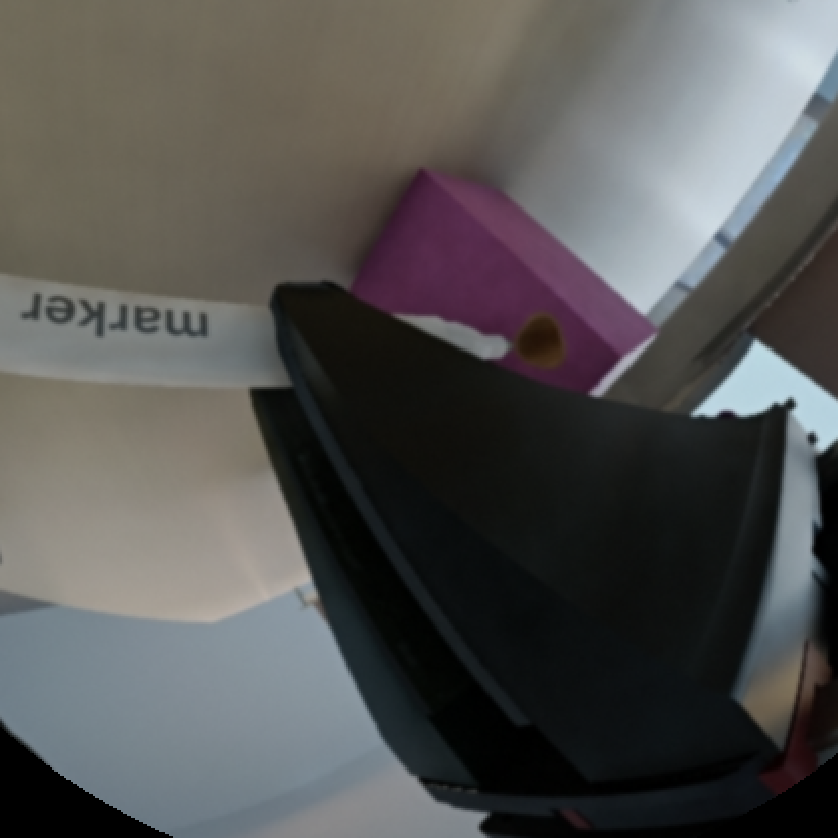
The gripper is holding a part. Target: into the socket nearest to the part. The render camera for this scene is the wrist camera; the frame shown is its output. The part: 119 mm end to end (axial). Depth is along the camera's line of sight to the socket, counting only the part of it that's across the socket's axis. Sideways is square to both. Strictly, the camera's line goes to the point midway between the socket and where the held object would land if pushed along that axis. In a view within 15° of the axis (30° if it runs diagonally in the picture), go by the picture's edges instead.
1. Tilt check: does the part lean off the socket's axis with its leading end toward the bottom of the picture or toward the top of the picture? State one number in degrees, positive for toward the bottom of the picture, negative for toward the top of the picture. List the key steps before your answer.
Leading end at (511, 345)
50 mm back along its center line: (323, 350)
If it were straight, that would be at (351, 386)
The difference has a component of 42.8 px toward the top of the picture
At about 6.22 px/mm, that's 42.8 / 6.22 = 6.9 mm
Its tail end leans asin(6.9 / 50) = 8° that way, so its leading end points toward the bottom of the picture
Answer: 8
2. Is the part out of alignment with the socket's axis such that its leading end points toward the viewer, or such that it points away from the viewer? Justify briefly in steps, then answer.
If it were straight, the part would be seen about 30° from end-on
It's seen about 38° from end-on
Its tail end leans 38 - 30 = 8° away from the viewer, so its leading end points toward the viewer
Answer: Toward
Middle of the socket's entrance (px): (540, 342)
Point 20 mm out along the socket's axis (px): (503, 353)
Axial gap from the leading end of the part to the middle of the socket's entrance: 14.3 mm
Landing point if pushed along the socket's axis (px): (537, 338)
